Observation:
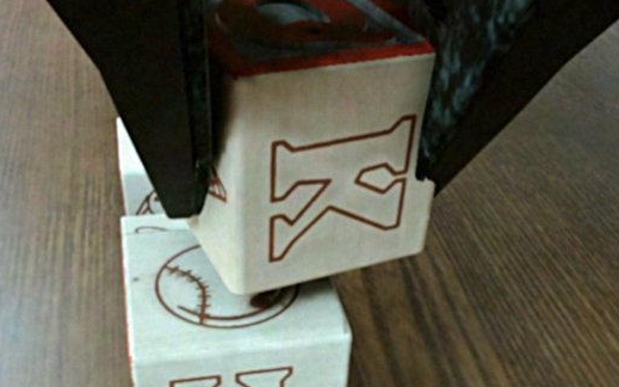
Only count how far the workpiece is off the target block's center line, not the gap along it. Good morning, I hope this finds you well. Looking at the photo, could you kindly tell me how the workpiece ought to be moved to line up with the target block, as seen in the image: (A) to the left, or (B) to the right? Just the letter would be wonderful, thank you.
A
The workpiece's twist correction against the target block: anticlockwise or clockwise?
The twist correction is clockwise.
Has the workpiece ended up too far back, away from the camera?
Yes
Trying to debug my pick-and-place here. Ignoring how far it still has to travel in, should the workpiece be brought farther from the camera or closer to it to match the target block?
Closer
